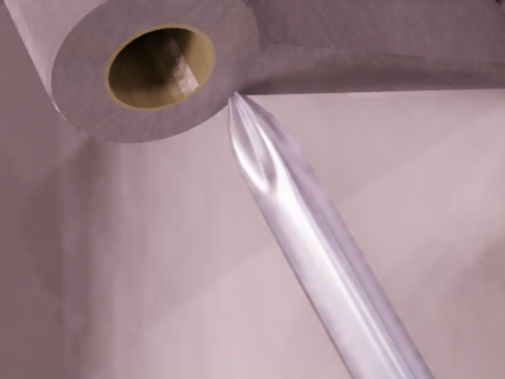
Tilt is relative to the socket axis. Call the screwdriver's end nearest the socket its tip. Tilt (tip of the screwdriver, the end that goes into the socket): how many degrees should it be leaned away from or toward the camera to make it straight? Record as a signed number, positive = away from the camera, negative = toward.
3°
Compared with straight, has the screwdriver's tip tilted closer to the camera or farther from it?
Closer to the camera.
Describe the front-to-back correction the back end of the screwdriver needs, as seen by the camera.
Leaning toward the camera
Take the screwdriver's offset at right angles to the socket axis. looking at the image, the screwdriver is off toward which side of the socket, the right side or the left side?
the right side
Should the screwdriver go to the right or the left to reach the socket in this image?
The left
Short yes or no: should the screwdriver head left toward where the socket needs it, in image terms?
Yes
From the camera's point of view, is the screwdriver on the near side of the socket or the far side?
The far side.
